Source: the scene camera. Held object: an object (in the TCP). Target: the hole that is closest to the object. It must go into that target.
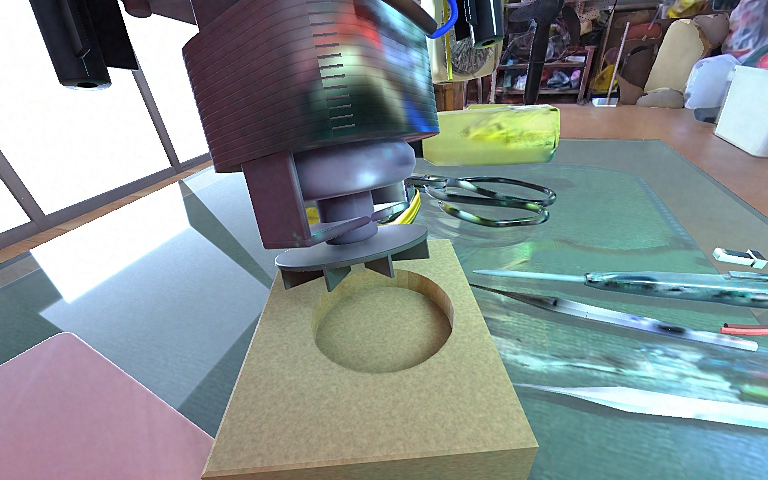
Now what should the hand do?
Tilt the object's tail end 5° right and 21° towards the camera, pivoting on its bottom. Shift the object 8.8 mm right and 4.6 mm towards the camera. Then push it straight in.

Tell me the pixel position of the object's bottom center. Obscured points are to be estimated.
x=356, y=263

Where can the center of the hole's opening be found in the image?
x=381, y=311

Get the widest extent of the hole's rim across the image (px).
144

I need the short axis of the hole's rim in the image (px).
104

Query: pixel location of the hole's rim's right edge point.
x=451, y=302

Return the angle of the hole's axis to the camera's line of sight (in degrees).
46

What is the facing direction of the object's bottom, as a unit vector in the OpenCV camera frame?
[0.18, 0.96, 0.19]

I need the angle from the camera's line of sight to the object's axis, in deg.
76

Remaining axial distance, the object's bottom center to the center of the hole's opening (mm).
25.8 mm

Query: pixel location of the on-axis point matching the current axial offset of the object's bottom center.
x=377, y=267

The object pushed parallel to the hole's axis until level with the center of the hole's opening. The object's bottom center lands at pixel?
x=362, y=306
